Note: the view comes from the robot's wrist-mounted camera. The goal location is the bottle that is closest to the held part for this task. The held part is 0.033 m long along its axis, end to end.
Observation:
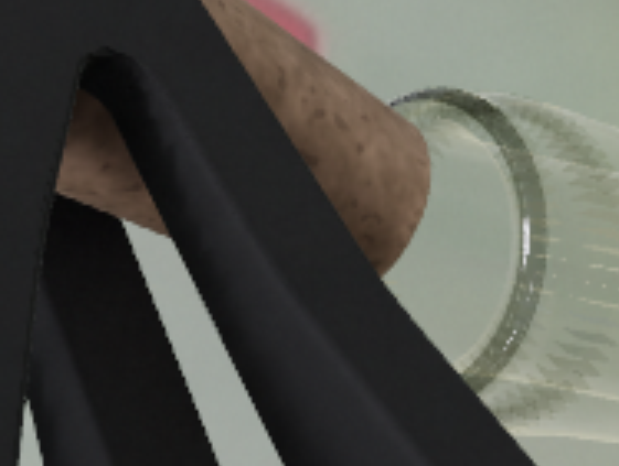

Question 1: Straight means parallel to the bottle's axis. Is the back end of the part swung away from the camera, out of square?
Yes
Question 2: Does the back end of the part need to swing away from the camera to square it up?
No
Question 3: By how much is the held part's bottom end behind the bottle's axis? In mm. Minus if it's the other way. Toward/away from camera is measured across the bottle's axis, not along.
0
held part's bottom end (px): [368, 213]
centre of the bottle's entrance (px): [409, 243]
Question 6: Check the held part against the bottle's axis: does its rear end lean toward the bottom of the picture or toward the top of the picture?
up
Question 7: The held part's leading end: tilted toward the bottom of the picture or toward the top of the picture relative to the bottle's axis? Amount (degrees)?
16 degrees down
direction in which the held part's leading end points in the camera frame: [0.84, 0.48, 0.25]
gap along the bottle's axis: 5 mm
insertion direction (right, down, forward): [0.86, 0.22, 0.45]
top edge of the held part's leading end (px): [407, 123]
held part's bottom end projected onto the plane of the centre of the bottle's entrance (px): [414, 222]
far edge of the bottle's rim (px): [326, 226]
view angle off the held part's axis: 60 degrees
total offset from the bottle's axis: 2 mm
